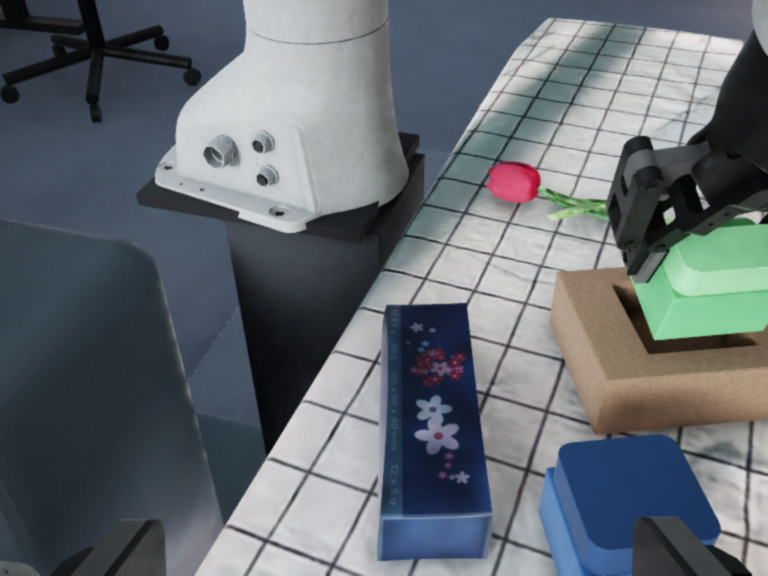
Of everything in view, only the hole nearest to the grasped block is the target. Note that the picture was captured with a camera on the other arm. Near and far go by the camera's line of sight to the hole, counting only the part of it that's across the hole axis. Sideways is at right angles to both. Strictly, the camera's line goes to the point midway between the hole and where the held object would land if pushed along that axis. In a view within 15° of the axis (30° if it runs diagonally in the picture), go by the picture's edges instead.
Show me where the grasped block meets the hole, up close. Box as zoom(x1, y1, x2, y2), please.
zoom(438, 160, 768, 490)
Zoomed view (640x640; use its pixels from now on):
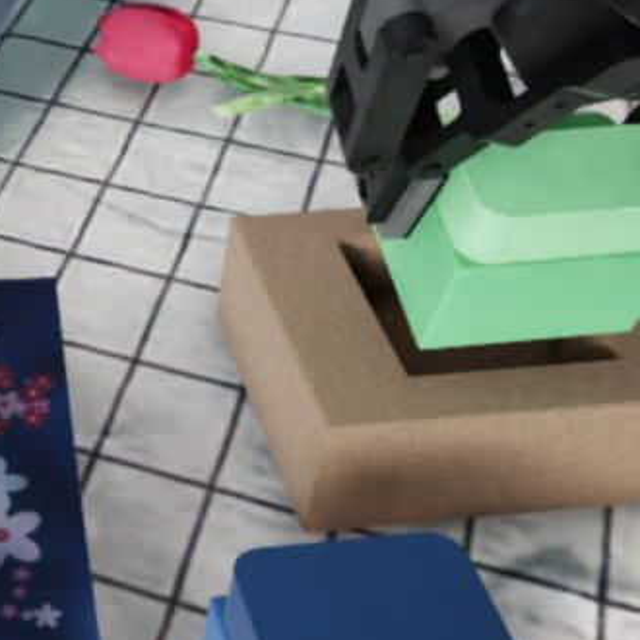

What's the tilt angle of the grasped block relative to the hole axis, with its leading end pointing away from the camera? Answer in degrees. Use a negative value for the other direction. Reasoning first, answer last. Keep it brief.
Leading end at (487, 254)
50 mm back along its center line: (546, 142)
If it were straight, that would be at (530, 112)
The difference has a component of 20.3 px closer to the camera
At about 1.94 px/mm, that's 20.3 / 1.94 = 10.5 mm
Its top leans asin(10.5 / 50) = 12° that way, so its leading end points farther from the camera
Answer: 12

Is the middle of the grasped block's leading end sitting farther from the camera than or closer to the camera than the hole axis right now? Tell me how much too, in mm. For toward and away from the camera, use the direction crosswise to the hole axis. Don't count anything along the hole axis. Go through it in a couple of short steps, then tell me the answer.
Leading end at (487, 254), hole at (472, 295)
Gap along the axis ≈ 26.3 mm
Pushed straight in, it lands at (468, 320)
Its miss has a component of 26.0 px closer to the camera
Scale that way ≈ 1.99 px/mm
Offset = 26.0 / 1.99 = 13.1 mm
Answer: Closer, 13.1 mm
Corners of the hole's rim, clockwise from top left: (333, 237), (529, 222), (626, 359), (407, 377)
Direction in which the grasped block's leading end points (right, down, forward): [0.00, 0.61, 0.79]
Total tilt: 14°
